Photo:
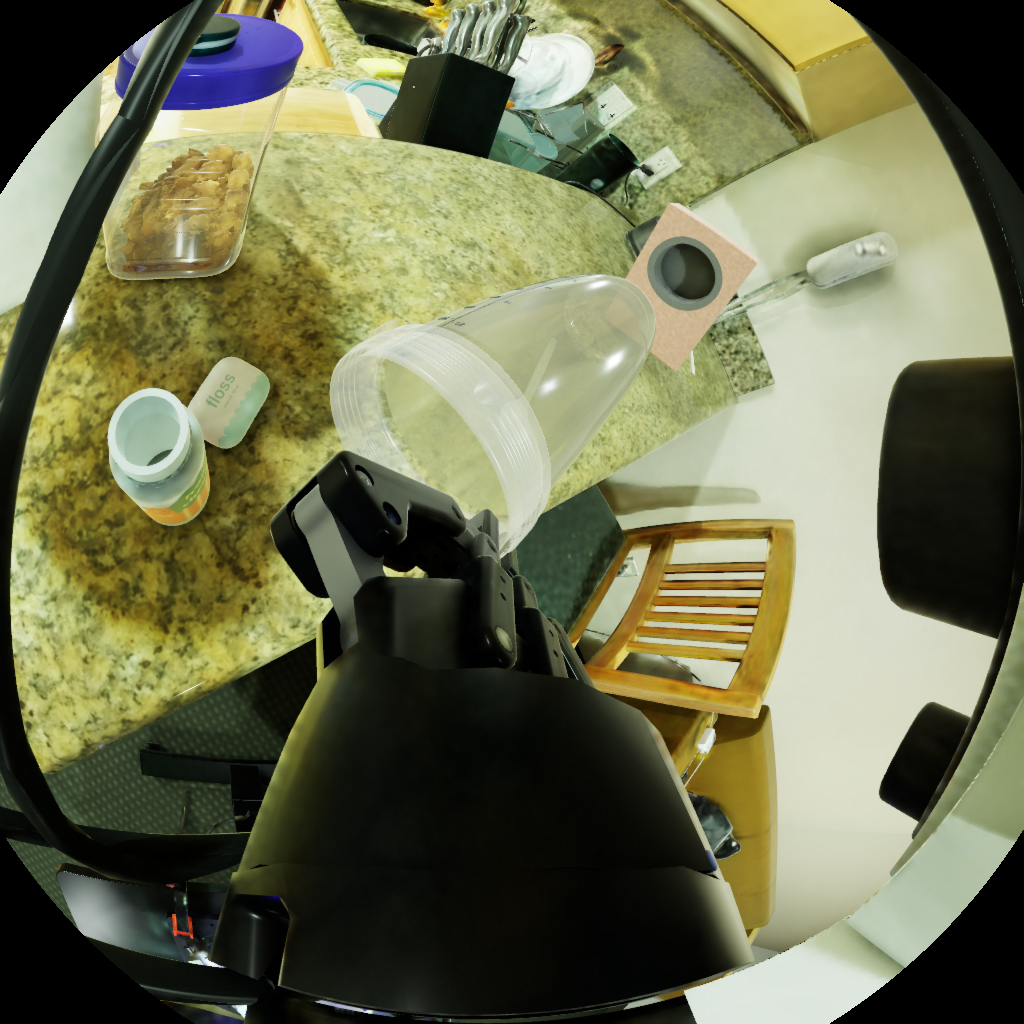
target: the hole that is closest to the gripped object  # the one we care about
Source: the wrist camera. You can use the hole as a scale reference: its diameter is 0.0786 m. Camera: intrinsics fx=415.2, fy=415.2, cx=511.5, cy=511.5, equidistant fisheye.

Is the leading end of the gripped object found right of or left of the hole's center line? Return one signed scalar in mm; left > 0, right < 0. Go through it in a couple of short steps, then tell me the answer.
Leading end at [612, 319], hole at [684, 274]
Gap along the axis ≈ 267.4 mm
Pushed straight in, it lands at [691, 271]
Its miss has a component of 6.8 px right
Scale that way ≈ 0.79 px/mm
Offset = 6.8 / 0.79 = 8.6 mm
=> -8.6
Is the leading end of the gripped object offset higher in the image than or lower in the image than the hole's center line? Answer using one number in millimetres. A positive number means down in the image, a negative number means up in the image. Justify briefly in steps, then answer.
Leading end at [612, 319], hole at [684, 274]
Gap along the axis ≈ 267.4 mm
Pushed straight in, it lands at [691, 271]
Its miss has a component of 4.3 px up in the image
Scale that way ≈ 0.75 px/mm
Offset = 4.3 / 0.75 = 5.7 mm
=> -5.7
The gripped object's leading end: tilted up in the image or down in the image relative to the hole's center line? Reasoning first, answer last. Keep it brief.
Leading end at [612, 319]
50 mm back along its center line: [579, 341]
If it were straight, that would be at [581, 339]
The difference has a component of 2.8 px down in the image
At about 1.5 px/mm, that's 2.8 / 1.5 = 1.9 mm
Its rear end leans asin(1.9 / 50) = 2° that way, so its leading end points up in the image
=> Up
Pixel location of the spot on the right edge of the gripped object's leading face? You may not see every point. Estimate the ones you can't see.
[656, 331]
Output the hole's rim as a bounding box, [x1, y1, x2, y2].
[654, 243, 714, 303]
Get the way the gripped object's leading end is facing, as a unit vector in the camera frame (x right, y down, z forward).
[0.58, -0.61, 0.54]
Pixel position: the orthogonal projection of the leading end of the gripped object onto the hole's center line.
[600, 323]
